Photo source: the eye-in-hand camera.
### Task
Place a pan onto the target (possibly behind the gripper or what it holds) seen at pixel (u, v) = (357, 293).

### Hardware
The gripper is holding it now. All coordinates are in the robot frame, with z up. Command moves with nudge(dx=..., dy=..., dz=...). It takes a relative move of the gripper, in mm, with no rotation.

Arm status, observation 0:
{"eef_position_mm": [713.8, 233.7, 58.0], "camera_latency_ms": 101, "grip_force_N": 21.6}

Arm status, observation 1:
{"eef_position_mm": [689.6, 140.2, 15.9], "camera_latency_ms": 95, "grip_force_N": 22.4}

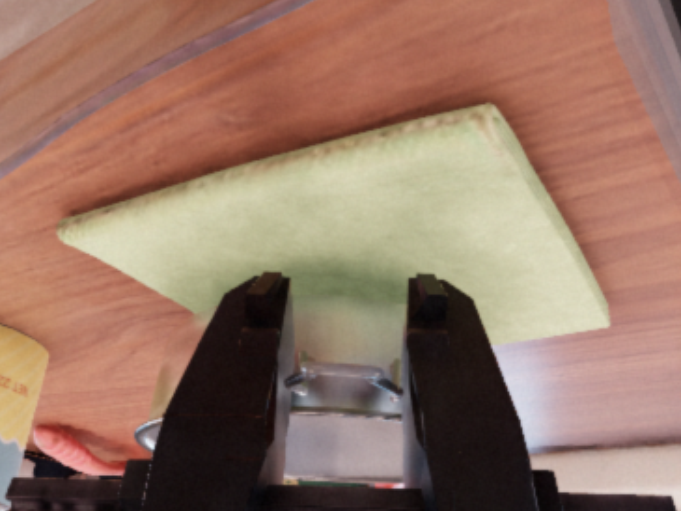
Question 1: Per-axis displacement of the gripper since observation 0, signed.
[-24.2, -93.5, -42.1]
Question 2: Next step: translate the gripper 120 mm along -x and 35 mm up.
nudge(dx=-120.0, dy=0.0, dz=35.0)
